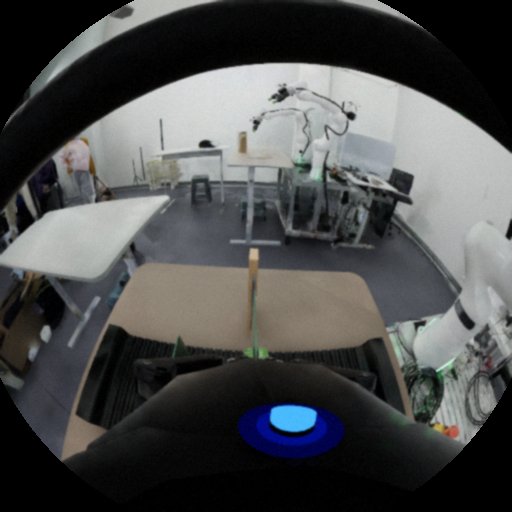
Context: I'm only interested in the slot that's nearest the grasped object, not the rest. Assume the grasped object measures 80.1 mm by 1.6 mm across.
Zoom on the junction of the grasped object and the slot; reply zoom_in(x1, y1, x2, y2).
zoom_in(190, 260, 300, 370)
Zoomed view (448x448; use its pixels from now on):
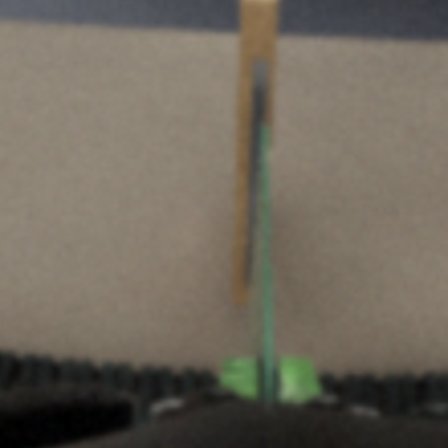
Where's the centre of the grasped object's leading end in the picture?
(256, 229)
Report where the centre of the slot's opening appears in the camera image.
(255, 185)
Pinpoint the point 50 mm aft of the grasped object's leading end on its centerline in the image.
(256, 326)
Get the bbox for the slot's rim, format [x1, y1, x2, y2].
[246, 85, 266, 270]
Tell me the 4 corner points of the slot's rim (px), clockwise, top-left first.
(253, 85), (266, 86), (257, 270), (246, 269)
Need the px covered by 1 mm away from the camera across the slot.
2.2
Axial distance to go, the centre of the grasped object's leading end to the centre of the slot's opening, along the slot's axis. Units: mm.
Unclear from this far: probably 14 to 44 mm. A closer look would settle it.
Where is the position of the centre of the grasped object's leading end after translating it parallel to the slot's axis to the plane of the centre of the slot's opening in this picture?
(257, 190)
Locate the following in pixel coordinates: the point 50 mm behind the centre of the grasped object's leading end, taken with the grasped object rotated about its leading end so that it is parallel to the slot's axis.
(254, 334)
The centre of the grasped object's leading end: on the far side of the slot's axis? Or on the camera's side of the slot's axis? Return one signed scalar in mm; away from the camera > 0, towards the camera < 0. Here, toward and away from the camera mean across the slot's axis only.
2
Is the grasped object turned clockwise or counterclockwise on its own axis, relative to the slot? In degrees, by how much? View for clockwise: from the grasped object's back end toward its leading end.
clockwise, 1.7 degrees
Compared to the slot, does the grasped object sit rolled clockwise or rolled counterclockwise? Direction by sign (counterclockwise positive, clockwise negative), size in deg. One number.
-1.7
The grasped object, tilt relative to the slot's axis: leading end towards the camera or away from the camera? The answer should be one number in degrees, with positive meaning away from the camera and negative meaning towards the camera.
3.8
